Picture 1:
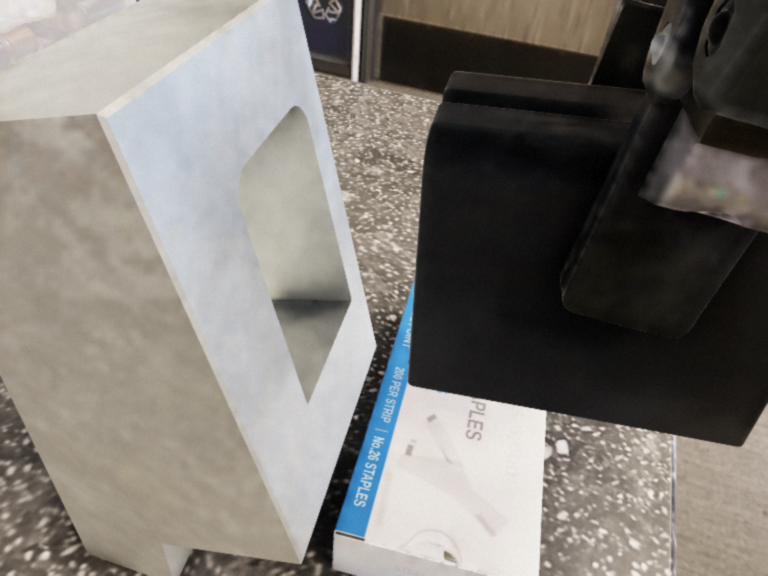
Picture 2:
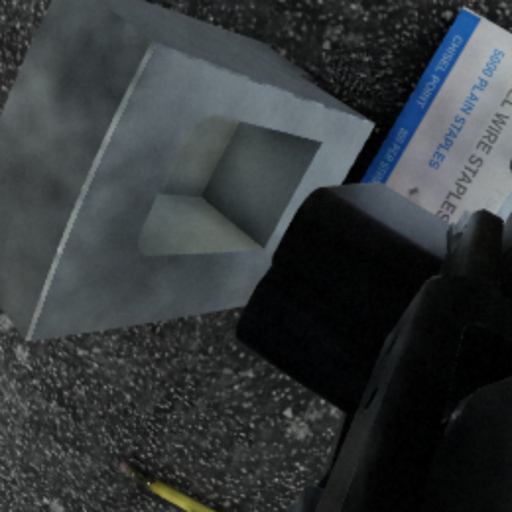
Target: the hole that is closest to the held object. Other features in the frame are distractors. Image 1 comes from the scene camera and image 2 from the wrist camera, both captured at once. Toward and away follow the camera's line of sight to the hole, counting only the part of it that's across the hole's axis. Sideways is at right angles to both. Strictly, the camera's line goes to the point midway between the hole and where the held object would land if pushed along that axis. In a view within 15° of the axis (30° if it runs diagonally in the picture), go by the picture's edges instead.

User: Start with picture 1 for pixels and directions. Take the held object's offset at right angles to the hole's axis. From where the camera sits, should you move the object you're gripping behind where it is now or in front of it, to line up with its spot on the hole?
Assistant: Behind
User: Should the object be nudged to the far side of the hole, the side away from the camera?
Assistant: Yes
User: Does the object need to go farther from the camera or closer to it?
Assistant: Farther from the camera, by 1 mm.
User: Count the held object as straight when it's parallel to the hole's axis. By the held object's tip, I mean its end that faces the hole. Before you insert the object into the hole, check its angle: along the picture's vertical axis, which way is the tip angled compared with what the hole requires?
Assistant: Up
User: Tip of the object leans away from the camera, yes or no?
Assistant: No
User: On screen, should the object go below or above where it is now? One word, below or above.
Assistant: below
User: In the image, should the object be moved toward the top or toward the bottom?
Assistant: Bottom
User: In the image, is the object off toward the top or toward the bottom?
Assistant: Top
